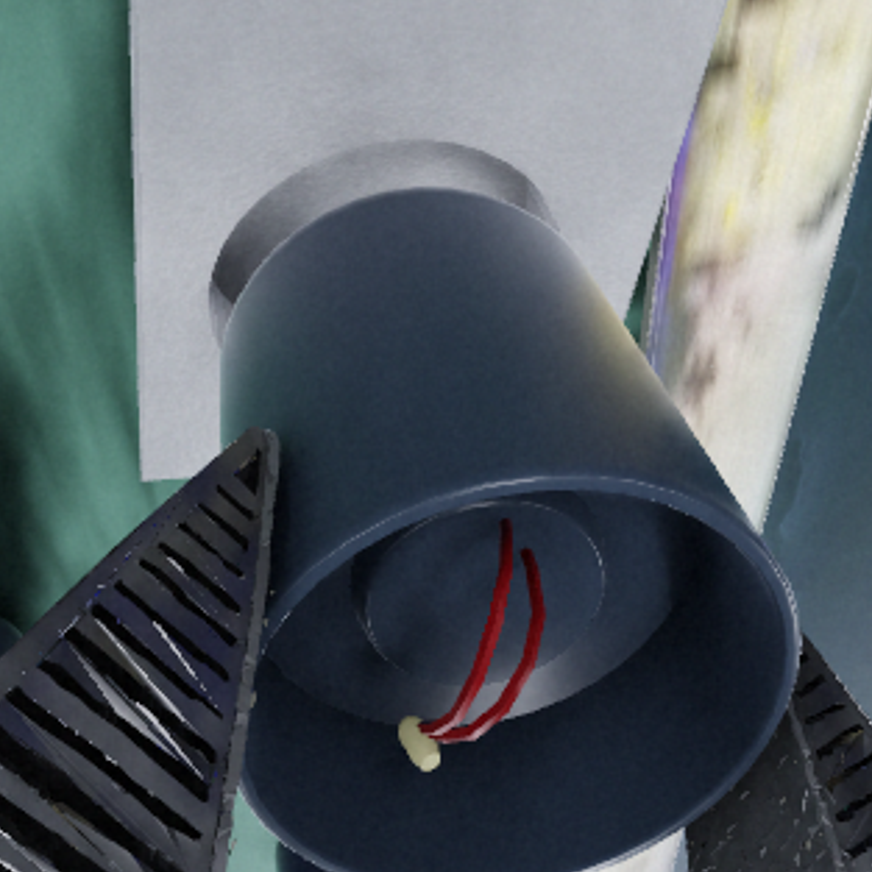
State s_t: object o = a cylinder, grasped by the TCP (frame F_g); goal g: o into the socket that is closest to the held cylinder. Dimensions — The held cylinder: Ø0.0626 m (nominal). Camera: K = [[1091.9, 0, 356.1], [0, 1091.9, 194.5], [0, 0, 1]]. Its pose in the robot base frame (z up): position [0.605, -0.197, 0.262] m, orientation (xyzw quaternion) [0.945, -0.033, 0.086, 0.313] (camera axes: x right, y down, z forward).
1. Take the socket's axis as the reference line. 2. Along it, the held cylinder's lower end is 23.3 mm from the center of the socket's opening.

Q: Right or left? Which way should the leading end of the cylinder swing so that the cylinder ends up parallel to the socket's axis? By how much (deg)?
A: 0.6° left
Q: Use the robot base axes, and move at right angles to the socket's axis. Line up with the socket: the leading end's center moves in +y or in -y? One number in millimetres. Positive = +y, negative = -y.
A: -6
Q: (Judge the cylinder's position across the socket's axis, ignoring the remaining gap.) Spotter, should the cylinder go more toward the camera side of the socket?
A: No
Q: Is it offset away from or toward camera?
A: Toward
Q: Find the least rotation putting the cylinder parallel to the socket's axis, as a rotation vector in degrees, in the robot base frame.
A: [12, 3, 0]
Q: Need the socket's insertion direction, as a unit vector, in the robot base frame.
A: [0.00, 0.00, -1.00]
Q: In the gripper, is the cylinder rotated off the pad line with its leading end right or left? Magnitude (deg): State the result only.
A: 0.2° right
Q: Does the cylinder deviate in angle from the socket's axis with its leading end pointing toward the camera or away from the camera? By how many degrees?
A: 12.1° away
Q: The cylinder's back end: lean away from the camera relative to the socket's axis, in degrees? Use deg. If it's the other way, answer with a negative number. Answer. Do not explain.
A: -12.1
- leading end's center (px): (413, 355)
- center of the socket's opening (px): (389, 290)
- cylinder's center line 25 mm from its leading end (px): (442, 452)
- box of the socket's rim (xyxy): [208, 139, 562, 416]
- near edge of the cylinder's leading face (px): (362, 192)
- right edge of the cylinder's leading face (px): (594, 299)
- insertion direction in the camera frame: [-0.18, -0.59, 0.79]
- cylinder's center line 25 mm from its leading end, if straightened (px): (451, 476)
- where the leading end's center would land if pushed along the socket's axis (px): (384, 264)
